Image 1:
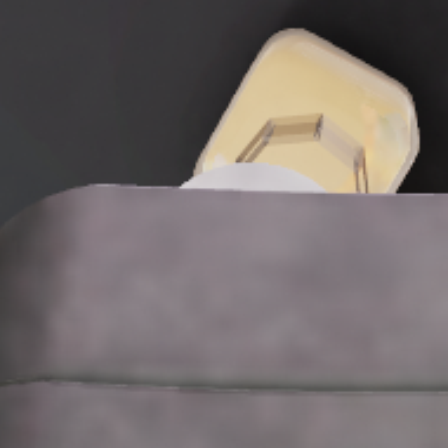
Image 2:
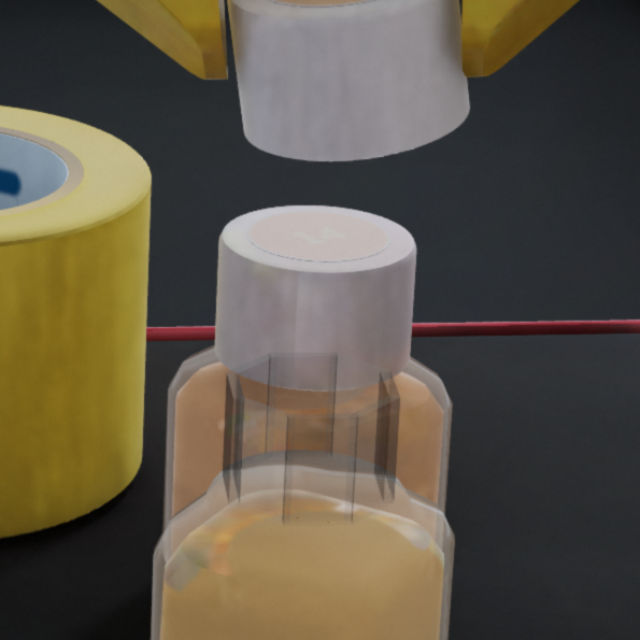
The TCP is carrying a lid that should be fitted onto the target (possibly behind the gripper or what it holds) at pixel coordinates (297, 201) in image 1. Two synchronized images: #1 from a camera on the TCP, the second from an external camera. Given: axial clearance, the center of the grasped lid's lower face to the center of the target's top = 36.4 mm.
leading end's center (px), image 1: [250, 268]
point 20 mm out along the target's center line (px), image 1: [288, 239]
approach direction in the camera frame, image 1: [0.04, -0.10, 0.99]
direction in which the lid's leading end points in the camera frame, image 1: [-0.12, -0.06, 0.99]
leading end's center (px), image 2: [357, 120]
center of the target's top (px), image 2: [313, 384]
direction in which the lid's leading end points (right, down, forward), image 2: [0.09, 0.92, 0.38]
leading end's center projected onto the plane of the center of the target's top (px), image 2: [342, 388]
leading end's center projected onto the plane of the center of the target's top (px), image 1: [273, 193]
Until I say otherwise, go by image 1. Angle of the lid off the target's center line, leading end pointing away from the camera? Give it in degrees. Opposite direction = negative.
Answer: 5
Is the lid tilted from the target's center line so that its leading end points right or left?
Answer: left
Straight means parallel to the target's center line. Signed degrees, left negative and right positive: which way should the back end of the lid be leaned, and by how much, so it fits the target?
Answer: -8°
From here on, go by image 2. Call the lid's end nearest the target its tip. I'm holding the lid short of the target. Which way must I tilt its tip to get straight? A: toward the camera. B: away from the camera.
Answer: A
